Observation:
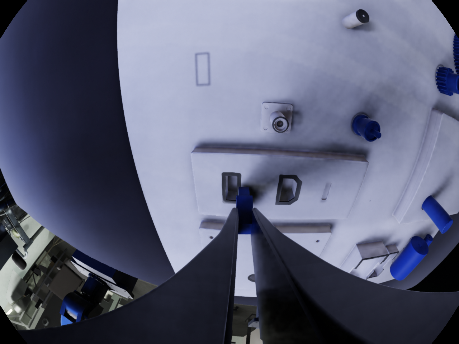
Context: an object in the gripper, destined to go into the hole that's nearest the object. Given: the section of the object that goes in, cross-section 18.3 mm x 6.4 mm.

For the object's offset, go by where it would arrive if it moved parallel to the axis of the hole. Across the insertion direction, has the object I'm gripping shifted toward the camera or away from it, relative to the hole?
It has shifted away from the camera.

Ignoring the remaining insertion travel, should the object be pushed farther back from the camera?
No.

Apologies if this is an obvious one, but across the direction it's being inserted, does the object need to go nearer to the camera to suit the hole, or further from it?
nearer

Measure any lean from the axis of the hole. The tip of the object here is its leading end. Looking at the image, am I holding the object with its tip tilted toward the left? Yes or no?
Yes

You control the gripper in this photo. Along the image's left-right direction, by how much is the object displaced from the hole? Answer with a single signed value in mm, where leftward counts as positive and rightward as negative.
-8.4 mm

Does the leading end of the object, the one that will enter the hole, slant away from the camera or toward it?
toward
